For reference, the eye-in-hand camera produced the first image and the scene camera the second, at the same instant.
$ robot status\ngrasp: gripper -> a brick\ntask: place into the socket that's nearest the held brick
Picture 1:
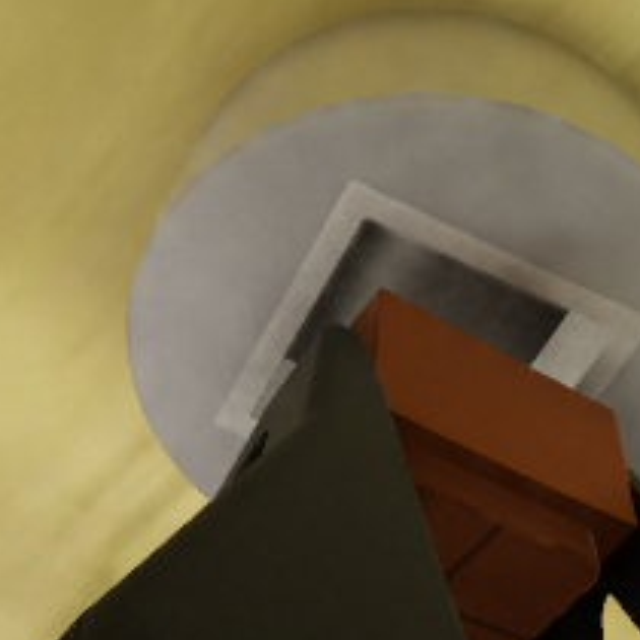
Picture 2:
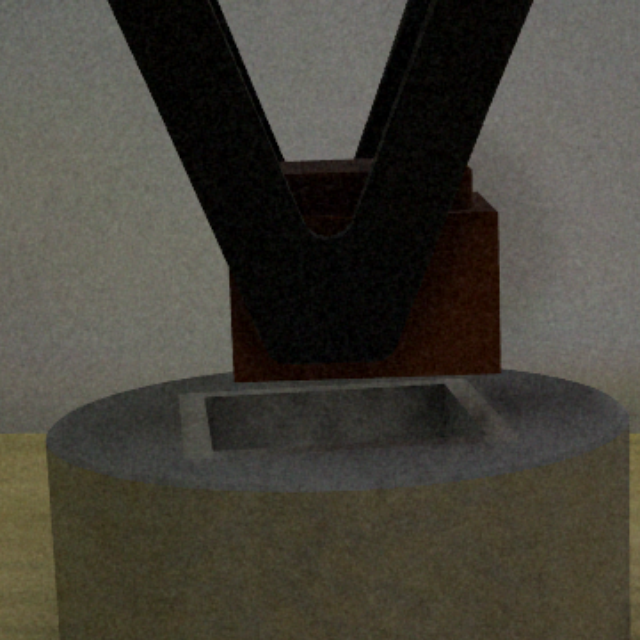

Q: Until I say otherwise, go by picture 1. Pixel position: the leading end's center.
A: [423, 443]
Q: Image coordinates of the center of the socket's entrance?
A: [426, 378]
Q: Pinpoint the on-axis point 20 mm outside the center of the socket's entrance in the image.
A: [424, 491]
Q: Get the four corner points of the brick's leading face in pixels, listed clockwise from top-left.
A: [380, 286], [616, 411], [459, 569], [238, 466]
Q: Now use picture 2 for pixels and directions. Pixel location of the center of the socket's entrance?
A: [337, 415]
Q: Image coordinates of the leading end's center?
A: [365, 356]
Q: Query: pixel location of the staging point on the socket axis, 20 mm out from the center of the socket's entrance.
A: [331, 257]
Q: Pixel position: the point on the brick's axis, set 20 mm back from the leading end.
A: [360, 198]
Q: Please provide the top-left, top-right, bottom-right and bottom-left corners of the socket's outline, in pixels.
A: [204, 397], [444, 383], [487, 435], [212, 451]
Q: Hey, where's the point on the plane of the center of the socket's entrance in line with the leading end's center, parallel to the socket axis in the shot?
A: [367, 410]
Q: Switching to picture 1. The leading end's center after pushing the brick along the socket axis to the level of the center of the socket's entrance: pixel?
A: [424, 406]
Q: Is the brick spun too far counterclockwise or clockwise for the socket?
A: Clockwise
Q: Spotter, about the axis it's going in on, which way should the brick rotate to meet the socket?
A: Counterclockwise
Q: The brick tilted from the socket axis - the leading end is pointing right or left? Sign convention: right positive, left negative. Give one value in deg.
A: -1
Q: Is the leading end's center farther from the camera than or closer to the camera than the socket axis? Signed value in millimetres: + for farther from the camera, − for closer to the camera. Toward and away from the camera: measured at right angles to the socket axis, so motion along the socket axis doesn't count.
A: 4.4
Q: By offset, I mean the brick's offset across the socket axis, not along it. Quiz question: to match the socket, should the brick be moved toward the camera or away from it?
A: Toward it
